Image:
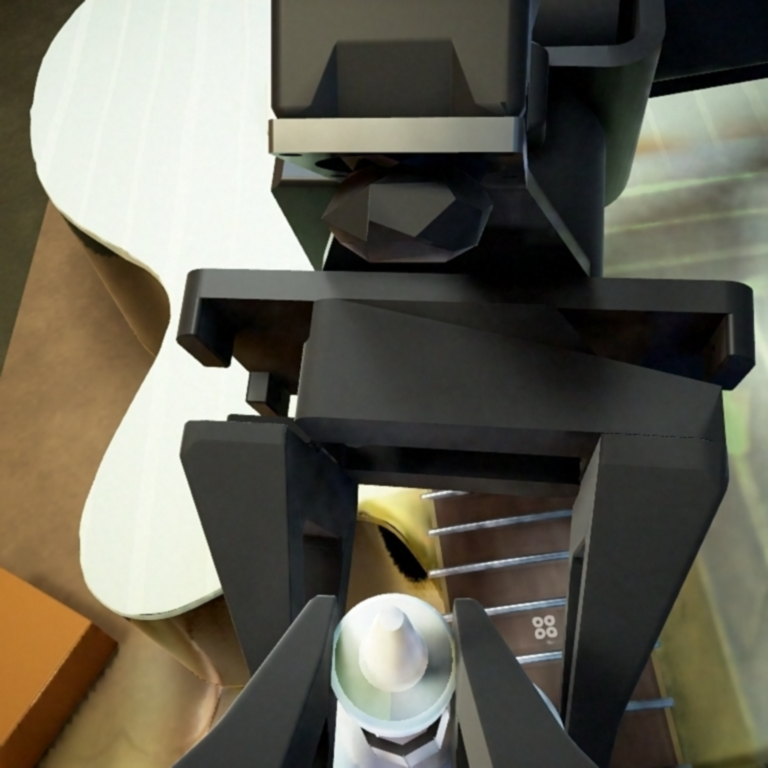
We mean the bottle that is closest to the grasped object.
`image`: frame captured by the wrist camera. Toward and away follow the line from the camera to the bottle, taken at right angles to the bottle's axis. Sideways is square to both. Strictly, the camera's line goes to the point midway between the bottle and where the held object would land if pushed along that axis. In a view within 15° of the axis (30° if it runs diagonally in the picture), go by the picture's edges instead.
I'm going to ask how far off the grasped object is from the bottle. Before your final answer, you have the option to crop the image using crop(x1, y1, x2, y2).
crop(210, 388, 590, 768)
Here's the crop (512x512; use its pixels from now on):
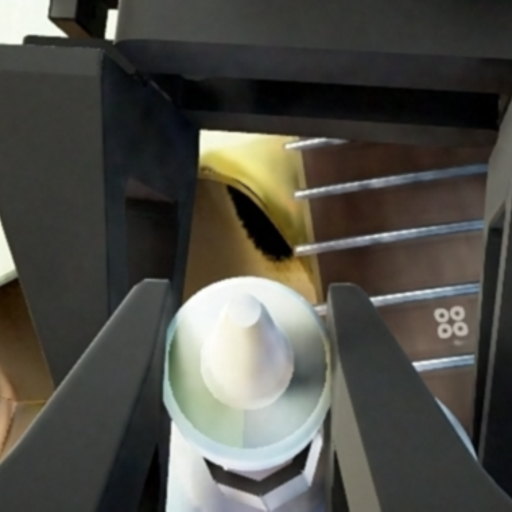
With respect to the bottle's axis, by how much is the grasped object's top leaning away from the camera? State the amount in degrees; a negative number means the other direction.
-9
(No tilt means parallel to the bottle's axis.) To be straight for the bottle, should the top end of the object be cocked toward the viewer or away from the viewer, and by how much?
Away from the viewer, 9°
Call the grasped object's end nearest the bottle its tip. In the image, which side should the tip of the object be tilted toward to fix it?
Right
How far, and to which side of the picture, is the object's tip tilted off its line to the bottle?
2° to the left
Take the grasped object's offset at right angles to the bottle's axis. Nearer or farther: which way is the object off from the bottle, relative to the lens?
Farther
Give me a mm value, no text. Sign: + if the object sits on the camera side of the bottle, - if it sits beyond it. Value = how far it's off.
-3.5
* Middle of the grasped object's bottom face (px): [248, 381]
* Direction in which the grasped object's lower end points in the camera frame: [0.02, 0.45, 0.89]
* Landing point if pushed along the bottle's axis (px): [252, 392]
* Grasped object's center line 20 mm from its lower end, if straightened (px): [221, 315]
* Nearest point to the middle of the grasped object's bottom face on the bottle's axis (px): [251, 419]
